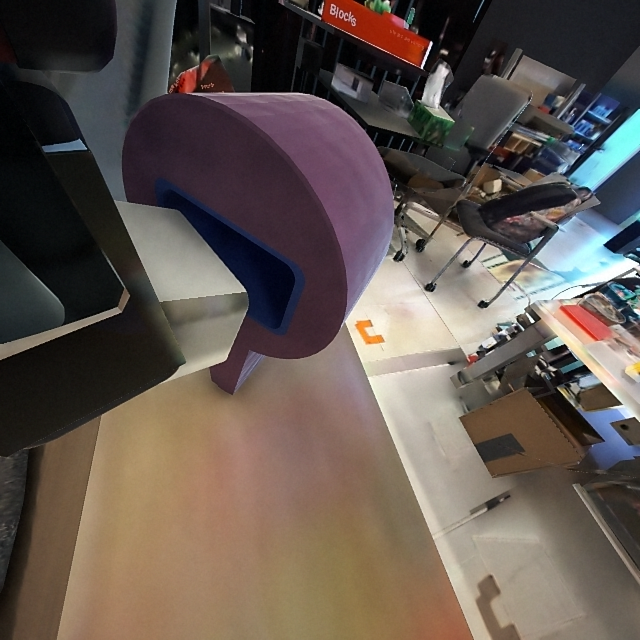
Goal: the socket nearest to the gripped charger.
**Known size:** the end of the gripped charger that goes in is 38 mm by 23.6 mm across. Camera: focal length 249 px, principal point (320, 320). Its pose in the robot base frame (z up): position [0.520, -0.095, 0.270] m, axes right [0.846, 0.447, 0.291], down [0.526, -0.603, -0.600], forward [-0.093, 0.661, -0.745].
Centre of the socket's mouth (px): (226, 267)
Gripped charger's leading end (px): (200, 284)
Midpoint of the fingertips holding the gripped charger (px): (78, 309)
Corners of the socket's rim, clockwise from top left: (160, 182), (299, 270), (278, 333), (173, 264)
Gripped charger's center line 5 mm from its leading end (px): (180, 285)
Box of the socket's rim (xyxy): [160, 182, 299, 333]
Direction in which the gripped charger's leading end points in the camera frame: [0.59, -0.18, 0.79]
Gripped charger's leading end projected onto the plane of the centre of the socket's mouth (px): (225, 267)
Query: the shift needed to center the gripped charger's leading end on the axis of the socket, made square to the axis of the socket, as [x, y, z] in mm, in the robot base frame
[0.2, 0.0, 0.3]
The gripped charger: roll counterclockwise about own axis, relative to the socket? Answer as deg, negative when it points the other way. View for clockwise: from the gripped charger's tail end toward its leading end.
1
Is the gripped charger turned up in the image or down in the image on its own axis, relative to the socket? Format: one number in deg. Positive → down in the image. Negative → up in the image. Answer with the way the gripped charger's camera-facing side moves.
-1
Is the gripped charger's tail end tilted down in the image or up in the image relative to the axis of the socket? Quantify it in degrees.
Up, 27 deg
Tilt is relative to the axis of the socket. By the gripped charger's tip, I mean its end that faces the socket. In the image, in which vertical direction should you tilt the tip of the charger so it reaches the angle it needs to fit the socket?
Up
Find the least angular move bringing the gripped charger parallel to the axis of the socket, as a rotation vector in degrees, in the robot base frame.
[18, 0, 20]
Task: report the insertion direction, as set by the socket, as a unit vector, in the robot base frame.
[0.00, 1.00, 0.00]
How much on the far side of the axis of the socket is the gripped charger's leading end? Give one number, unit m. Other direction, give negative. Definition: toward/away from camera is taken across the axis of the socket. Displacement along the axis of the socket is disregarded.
0.0004
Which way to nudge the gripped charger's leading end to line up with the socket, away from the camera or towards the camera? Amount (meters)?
Towards, 0.0004 m
